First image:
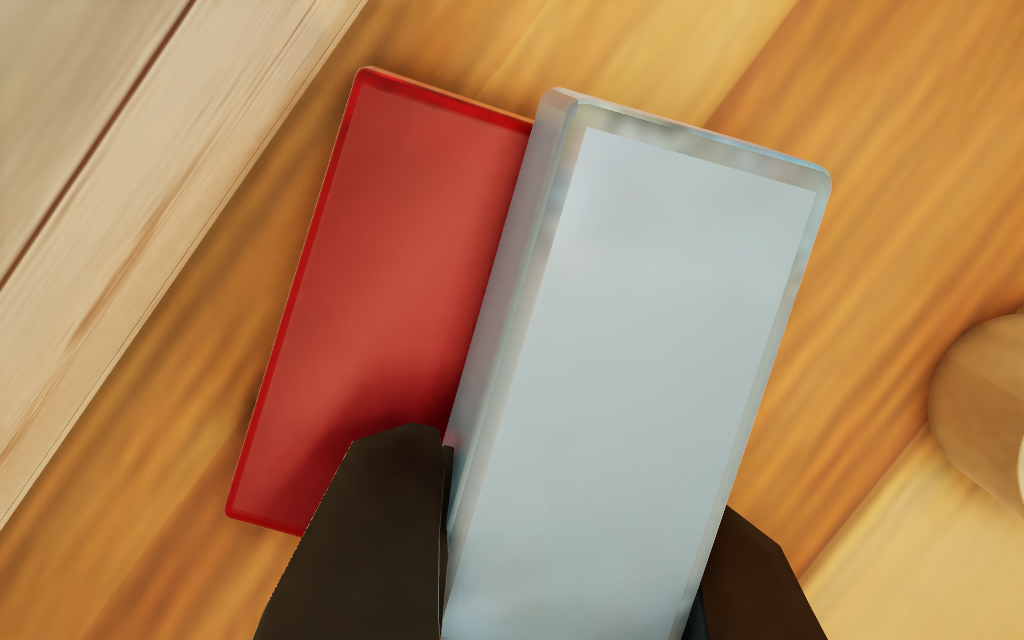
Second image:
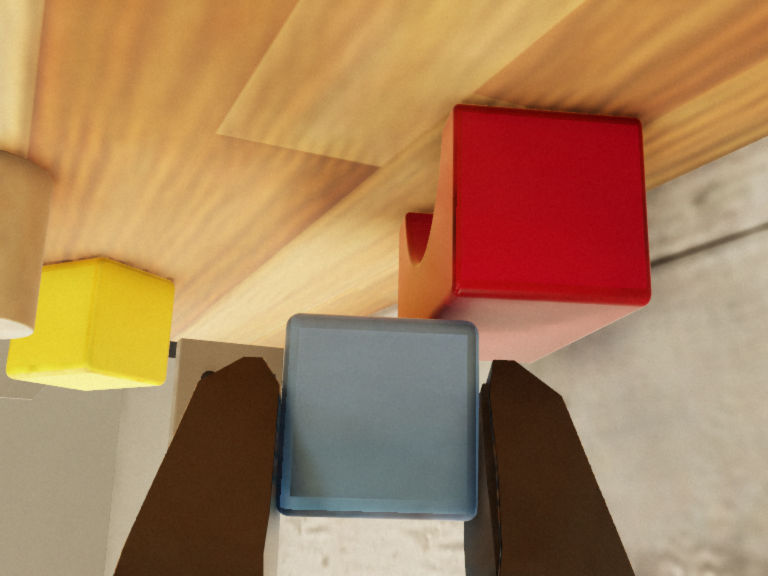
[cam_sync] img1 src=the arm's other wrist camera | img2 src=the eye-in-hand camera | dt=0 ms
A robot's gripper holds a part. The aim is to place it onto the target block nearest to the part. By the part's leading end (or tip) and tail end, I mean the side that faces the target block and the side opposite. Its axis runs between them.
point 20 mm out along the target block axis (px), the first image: (397, 378)
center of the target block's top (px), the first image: (399, 336)
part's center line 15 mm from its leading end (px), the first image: (602, 381)
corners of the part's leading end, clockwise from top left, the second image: (286, 309), (480, 318), (428, 378), (298, 372)
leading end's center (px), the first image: (583, 349)
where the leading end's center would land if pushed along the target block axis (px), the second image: (372, 338)
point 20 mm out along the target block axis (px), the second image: (503, 453)
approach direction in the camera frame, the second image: [0.02, -0.97, 0.25]
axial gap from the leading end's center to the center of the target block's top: 2 mm
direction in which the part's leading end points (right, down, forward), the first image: [-0.09, -0.22, 0.97]
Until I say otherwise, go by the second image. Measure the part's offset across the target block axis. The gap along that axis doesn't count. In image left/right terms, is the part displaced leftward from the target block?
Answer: Yes
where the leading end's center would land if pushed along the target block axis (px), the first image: (580, 344)
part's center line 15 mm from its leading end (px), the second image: (369, 435)
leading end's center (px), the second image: (372, 350)
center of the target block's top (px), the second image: (501, 337)
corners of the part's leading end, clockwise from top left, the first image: (543, 84), (762, 147), (619, 588), (413, 540)
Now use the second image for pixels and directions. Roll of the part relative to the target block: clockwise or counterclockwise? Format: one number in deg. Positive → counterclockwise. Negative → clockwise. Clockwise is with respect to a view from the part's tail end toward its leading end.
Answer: 3
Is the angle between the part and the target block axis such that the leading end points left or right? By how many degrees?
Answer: 0 deg
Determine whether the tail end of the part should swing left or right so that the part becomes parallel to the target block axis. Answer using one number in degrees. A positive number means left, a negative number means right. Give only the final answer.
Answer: 0
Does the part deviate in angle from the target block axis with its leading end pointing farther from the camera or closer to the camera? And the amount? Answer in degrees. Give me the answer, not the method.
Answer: 0 deg
